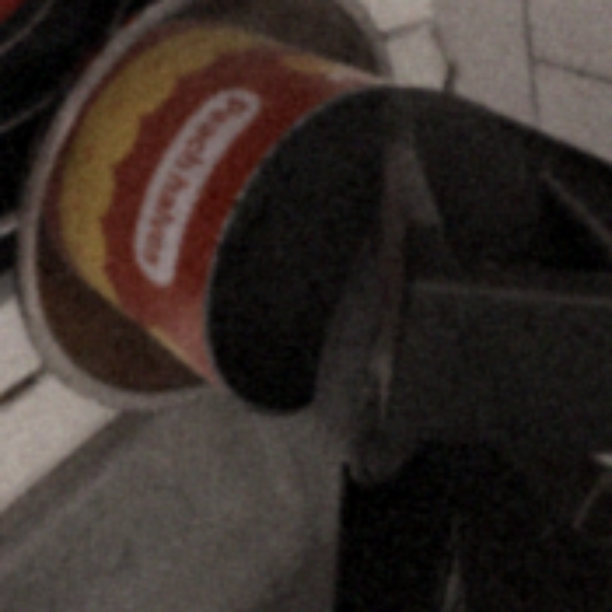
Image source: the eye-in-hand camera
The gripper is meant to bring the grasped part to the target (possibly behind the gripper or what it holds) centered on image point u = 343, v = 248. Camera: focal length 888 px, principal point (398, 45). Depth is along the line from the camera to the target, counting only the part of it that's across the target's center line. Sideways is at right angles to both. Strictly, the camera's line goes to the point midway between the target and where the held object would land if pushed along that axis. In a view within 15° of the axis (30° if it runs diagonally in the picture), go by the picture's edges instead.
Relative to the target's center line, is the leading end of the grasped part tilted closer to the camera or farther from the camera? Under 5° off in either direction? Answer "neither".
Closer

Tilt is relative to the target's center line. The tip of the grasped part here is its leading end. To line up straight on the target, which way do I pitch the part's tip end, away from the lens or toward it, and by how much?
Away from the lens, 16°

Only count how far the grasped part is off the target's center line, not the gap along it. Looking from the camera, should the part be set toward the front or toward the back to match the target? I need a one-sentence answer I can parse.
It should be set toward the front.

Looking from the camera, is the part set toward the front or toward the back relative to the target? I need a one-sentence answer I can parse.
It is set toward the back.

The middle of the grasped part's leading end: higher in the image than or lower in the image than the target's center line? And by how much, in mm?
Lower, 0.7 mm

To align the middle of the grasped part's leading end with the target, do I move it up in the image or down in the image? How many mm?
Up, 0.7 mm
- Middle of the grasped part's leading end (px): (401, 285)
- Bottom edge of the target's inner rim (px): (259, 406)
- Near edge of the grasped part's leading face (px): (352, 254)
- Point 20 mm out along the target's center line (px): (424, 292)
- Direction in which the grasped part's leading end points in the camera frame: [-0.87, -0.30, 0.38]
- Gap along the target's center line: 10.5 mm
